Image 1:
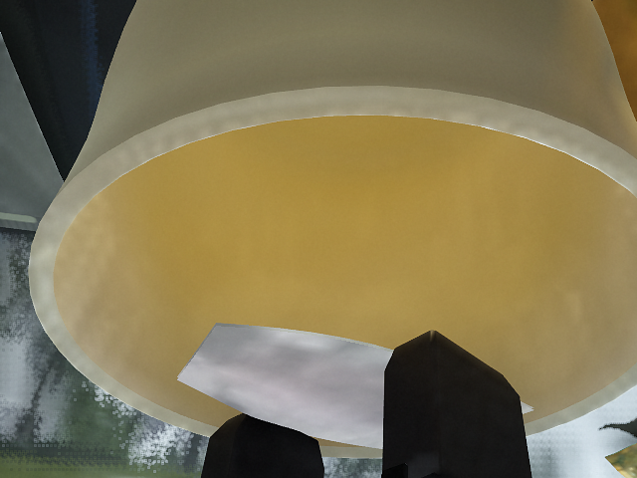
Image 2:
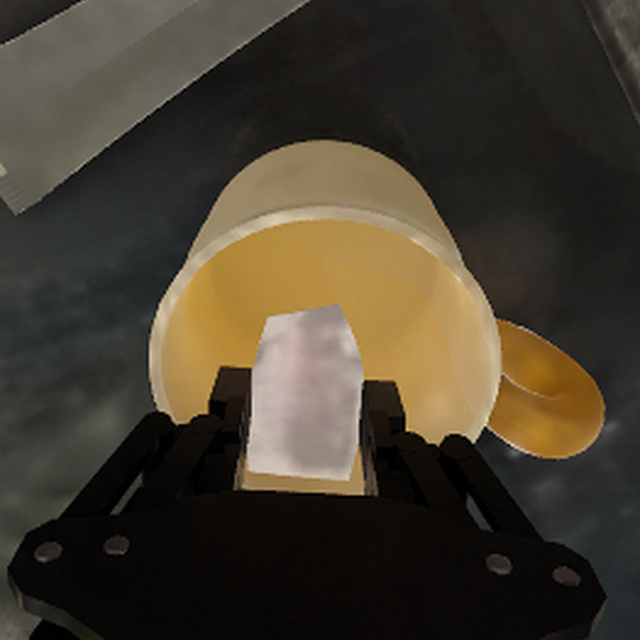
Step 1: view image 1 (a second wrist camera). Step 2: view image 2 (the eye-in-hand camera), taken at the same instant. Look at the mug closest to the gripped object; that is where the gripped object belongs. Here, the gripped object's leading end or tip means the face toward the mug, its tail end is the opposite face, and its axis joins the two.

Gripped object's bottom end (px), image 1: (332, 374)
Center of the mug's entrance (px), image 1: (357, 344)
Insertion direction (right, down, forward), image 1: [0.04, -0.78, 0.62]
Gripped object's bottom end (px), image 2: (309, 378)
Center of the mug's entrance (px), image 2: (324, 375)
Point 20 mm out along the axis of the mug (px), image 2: (324, 422)
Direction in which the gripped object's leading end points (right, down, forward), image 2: [0.03, -0.48, 0.87]
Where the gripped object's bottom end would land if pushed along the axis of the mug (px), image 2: (309, 370)
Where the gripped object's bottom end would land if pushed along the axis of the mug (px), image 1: (333, 350)
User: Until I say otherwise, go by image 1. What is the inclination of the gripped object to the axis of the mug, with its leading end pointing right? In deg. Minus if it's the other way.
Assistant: -6
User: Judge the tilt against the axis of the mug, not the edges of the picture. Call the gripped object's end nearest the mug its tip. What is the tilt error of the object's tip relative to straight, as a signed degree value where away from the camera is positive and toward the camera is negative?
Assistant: -6°
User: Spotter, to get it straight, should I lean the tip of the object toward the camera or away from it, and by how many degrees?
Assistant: Away from the camera, 6°
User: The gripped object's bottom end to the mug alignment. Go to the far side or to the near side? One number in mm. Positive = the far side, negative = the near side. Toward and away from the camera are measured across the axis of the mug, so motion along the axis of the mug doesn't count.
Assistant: -1.9
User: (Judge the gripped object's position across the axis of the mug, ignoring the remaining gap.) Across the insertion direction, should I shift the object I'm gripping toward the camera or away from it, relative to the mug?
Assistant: I should shift it toward the camera.
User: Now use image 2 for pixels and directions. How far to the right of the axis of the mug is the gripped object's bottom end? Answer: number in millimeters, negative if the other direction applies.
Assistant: -3.8
